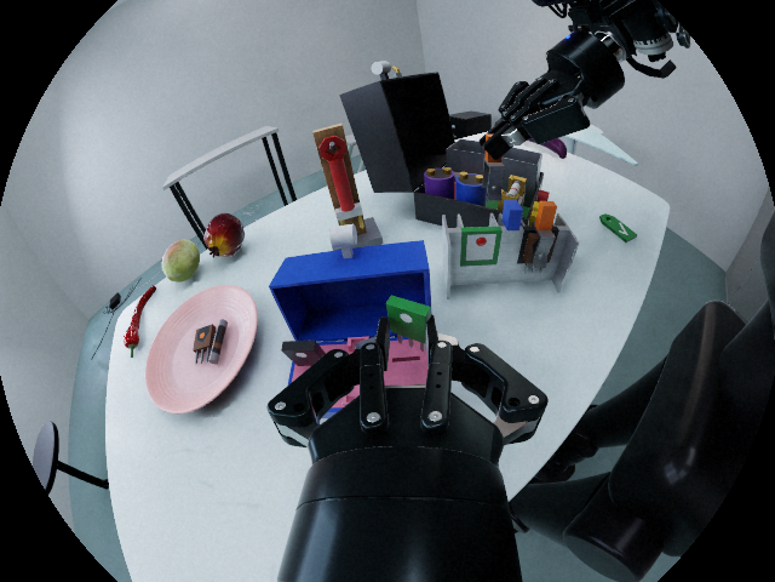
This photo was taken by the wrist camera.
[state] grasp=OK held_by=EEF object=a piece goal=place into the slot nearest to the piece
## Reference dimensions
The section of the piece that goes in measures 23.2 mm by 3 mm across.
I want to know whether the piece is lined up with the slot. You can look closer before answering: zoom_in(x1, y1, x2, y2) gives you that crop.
zoom_in(360, 270, 490, 400)
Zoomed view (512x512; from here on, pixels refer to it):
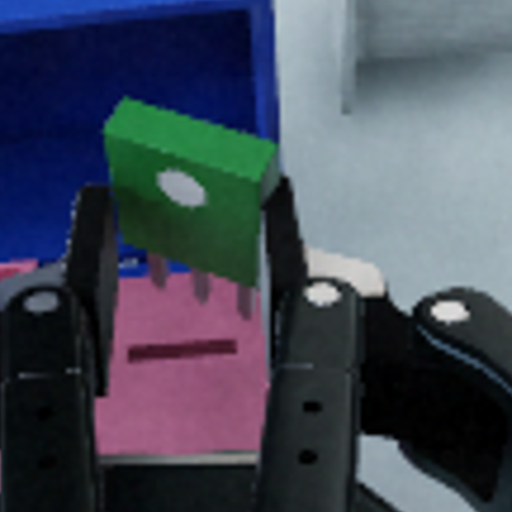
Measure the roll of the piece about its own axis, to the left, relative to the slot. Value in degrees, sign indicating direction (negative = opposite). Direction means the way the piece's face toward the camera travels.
27.3
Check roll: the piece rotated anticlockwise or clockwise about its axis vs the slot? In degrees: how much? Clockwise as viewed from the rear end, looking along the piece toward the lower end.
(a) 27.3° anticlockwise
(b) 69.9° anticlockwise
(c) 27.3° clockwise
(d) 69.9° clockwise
c
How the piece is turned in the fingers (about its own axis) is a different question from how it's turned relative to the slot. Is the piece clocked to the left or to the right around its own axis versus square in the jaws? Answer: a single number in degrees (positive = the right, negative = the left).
-25.5
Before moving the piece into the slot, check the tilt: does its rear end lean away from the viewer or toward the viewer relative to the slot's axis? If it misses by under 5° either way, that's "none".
none
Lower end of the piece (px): [203, 303]
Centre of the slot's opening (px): [181, 350]
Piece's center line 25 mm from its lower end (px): [197, 235]
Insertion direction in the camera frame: [0.14, 0.68, 0.72]
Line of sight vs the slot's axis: 28.9°
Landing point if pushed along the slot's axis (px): [208, 341]
